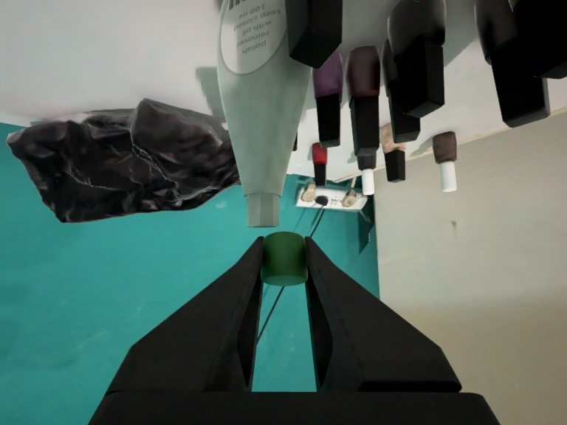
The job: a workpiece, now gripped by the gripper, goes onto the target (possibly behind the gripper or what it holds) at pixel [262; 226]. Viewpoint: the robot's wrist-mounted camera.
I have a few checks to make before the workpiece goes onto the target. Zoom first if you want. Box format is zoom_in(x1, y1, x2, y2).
zoom_in(220, 190, 340, 310)
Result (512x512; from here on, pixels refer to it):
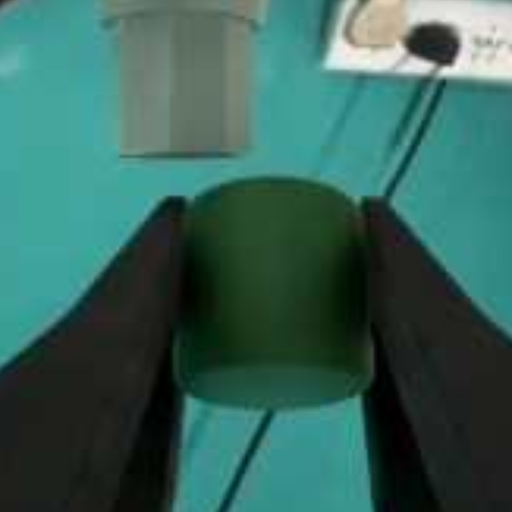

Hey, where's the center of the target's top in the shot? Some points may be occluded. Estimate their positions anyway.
(181, 156)

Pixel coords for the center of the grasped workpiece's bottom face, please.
(272, 212)

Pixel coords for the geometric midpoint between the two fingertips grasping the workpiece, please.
(273, 232)

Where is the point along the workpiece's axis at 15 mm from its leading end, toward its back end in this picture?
(273, 329)

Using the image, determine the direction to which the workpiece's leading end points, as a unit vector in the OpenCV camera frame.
[0.00, -0.84, 0.54]

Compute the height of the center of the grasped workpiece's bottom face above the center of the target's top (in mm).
7

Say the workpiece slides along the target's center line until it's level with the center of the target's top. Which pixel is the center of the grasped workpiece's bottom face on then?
(272, 155)

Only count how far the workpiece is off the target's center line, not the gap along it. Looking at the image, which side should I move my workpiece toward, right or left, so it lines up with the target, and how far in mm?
Left, 12 mm

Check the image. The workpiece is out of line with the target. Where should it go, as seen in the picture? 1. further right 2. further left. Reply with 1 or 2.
2

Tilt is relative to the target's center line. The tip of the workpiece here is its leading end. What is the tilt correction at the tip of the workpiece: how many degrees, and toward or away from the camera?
25.8° toward the camera

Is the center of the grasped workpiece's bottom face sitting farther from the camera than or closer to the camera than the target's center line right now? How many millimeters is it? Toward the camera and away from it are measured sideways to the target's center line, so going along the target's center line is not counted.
Can't tell exactly from this view: somewhere between 12 mm closer and 12 mm farther. I'd look again from closer, or from another side.

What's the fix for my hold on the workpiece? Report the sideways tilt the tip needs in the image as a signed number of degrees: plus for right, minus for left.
-1.6°

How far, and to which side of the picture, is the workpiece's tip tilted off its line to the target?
1.6° to the right

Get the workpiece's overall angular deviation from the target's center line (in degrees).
25.9
